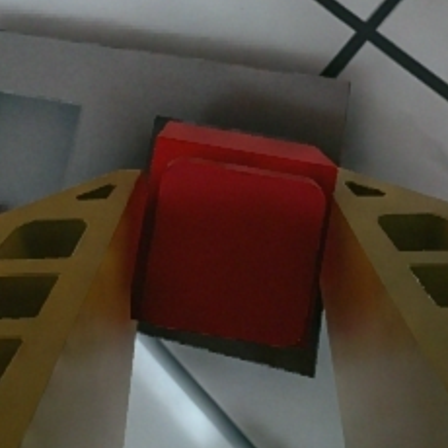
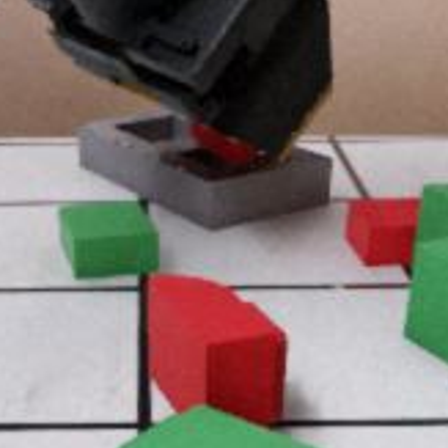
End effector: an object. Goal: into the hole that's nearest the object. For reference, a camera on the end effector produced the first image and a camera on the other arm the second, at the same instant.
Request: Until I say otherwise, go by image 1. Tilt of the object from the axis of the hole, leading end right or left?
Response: left
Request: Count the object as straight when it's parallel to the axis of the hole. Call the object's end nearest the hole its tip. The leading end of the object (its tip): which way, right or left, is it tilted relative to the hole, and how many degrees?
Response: Left, 8°
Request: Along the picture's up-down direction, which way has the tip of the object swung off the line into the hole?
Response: Upward
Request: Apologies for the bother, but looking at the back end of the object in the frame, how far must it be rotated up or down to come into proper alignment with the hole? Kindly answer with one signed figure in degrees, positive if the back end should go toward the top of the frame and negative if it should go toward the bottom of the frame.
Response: +14°
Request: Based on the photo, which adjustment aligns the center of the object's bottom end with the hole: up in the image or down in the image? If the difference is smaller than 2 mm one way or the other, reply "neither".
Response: neither
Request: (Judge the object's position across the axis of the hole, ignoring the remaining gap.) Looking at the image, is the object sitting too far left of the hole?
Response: No
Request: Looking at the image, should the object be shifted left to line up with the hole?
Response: Yes
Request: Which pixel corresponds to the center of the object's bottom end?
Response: (229,207)
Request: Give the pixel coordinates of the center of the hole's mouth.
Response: (215,207)
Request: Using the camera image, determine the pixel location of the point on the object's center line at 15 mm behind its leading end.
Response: (231,234)
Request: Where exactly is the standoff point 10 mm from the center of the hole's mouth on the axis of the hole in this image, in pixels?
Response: (208,211)
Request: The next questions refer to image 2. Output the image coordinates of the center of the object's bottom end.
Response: (241,138)
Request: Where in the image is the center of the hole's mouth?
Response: (233,155)
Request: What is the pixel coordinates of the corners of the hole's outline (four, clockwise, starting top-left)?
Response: (174,152), (242,140), (293,159), (223,173)
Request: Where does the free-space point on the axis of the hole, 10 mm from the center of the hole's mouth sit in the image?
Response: (234,131)
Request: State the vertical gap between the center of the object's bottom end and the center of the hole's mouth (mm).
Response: 7.9
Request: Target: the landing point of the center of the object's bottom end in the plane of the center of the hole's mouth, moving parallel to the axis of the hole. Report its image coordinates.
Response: (241,157)
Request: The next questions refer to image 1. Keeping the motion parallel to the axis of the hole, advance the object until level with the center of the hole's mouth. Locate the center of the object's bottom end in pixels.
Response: (233,204)
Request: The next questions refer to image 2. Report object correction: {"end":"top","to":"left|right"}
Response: {"end":"top","to":"right"}
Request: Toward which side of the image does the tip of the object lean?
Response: Right
